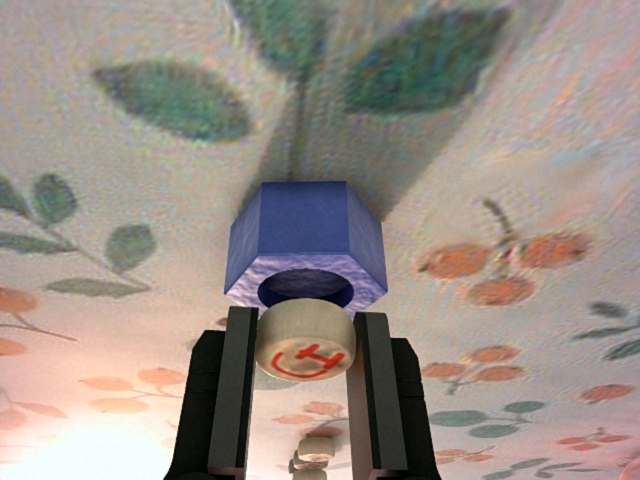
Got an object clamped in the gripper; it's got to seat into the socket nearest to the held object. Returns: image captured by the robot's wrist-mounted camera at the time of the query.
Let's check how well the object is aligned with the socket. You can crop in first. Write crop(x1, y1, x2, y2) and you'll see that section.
crop(180, 210, 380, 410)
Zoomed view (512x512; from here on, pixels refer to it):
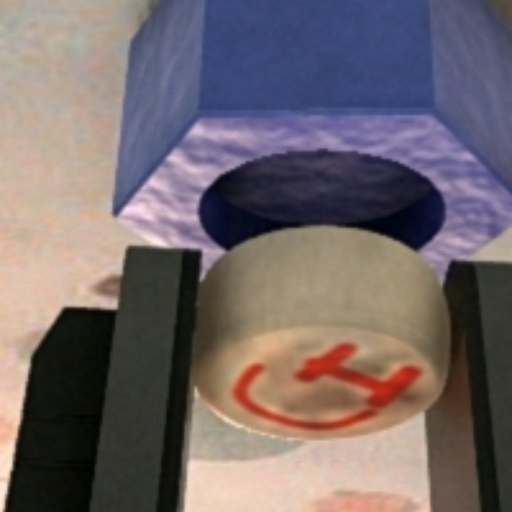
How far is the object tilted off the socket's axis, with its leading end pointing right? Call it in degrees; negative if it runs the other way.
-1
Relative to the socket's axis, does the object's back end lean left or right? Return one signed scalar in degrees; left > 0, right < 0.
-1
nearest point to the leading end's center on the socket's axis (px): [322, 312]
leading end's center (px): [320, 291]
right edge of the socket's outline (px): [445, 216]
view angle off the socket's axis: 60°
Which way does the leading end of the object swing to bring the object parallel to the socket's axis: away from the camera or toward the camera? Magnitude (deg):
toward, 6°
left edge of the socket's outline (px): [198, 215]
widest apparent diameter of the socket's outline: 248 px
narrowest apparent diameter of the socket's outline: 123 px
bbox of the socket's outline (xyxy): [198, 149, 446, 272]
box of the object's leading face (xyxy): [198, 220, 442, 354]
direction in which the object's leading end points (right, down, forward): [-0.03, -0.75, 0.67]
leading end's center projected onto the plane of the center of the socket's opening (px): [320, 193]
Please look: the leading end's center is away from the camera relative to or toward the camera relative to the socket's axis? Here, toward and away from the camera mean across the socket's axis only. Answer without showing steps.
toward
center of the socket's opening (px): [322, 215]
